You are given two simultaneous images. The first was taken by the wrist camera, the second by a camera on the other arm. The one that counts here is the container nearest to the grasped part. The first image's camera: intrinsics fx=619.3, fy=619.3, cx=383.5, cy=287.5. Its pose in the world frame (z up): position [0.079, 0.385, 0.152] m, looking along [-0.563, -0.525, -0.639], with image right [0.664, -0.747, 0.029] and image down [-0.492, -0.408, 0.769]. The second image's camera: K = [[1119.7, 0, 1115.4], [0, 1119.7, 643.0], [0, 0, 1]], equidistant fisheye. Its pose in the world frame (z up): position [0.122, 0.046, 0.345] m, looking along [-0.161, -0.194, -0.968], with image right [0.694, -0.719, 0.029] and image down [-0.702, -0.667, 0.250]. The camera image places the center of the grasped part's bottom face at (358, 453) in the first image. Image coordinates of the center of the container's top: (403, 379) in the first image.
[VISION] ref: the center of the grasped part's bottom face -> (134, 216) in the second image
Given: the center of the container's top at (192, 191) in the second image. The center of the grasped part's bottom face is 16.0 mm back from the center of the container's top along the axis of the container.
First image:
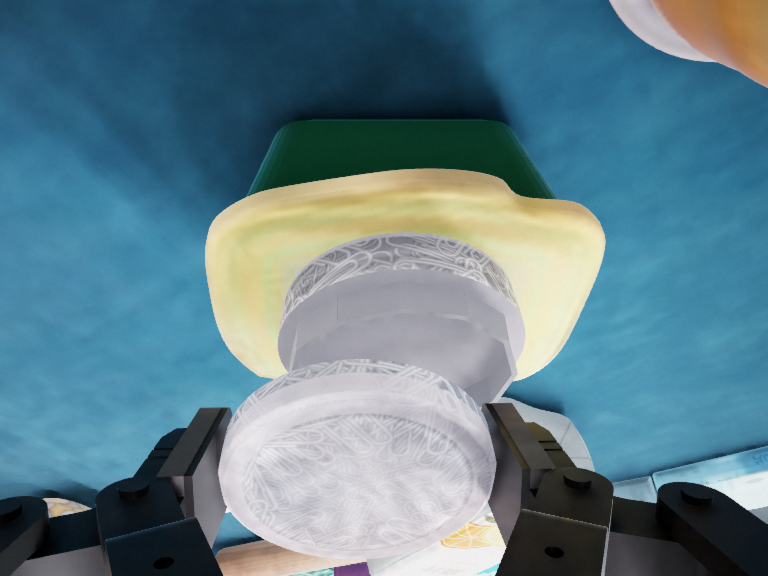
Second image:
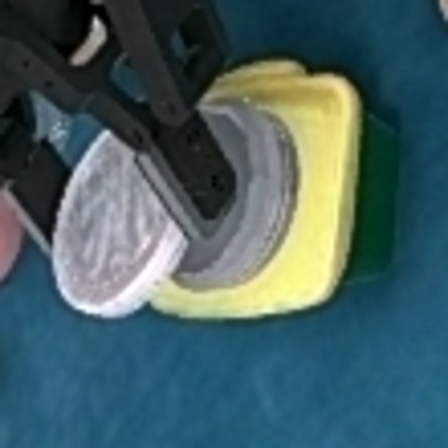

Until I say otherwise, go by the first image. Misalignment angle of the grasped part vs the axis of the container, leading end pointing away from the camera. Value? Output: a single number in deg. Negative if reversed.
12
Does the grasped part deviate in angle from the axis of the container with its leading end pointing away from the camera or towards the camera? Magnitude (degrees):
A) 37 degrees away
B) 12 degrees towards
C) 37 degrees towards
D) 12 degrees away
D
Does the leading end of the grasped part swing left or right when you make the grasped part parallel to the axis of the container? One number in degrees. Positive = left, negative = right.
-1
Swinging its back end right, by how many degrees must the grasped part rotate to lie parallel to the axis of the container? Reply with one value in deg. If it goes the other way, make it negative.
-1
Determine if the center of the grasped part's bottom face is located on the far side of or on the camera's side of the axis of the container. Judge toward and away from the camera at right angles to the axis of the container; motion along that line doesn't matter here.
far side
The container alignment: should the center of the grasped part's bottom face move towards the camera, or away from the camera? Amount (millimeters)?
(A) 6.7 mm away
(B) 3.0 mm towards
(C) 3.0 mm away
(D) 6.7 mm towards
D
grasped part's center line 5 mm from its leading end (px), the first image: (358, 471)
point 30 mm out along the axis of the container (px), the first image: (410, 500)
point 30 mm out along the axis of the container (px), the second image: (127, 184)
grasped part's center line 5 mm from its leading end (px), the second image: (124, 211)
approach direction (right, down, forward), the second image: [-0.03, -0.25, 0.97]
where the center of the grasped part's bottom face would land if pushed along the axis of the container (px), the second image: (168, 218)
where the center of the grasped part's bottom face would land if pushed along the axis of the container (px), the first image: (358, 394)
